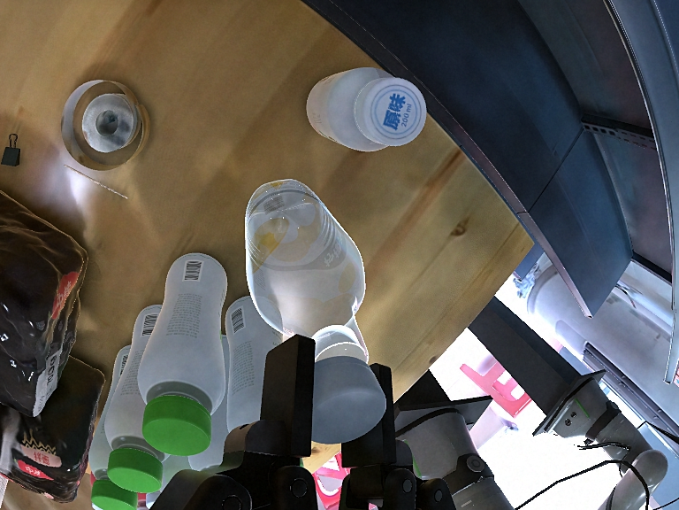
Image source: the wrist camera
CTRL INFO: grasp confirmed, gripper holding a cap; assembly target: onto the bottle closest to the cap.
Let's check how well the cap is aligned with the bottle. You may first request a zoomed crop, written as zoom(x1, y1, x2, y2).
zoom(240, 300, 410, 470)
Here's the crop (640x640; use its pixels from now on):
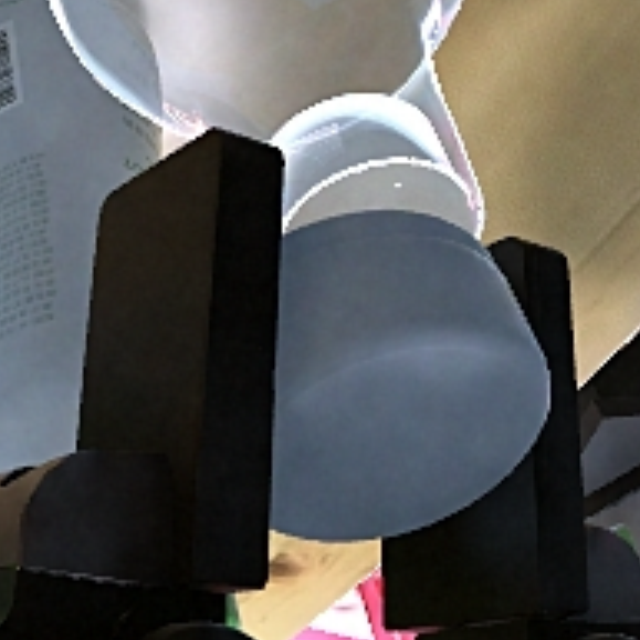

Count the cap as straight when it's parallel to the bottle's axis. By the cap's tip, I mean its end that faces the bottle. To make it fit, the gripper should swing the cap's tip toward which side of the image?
Right

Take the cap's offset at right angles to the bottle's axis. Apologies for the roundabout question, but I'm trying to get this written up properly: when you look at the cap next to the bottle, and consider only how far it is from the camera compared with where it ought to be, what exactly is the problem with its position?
It's too close to the camera

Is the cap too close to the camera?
Yes.

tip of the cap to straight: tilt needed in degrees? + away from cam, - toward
-2°

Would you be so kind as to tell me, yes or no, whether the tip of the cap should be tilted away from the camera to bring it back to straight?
No

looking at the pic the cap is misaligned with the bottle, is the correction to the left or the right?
to the right

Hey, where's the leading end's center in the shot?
[347, 329]

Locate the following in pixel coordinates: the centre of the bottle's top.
[377, 239]

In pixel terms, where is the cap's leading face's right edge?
[496, 269]

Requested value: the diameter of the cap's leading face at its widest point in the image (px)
321

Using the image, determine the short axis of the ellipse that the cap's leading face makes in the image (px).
210

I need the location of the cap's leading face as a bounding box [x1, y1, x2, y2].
[188, 207, 498, 434]

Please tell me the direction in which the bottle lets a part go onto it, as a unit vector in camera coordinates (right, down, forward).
[-0.27, -0.43, 0.86]

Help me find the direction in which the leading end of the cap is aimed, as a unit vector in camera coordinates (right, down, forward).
[-0.29, -0.39, 0.87]

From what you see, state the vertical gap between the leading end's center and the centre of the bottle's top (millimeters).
16.9

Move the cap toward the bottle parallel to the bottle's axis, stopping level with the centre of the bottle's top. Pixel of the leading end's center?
[305, 210]

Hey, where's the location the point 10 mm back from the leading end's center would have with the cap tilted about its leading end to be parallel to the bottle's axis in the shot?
[376, 410]
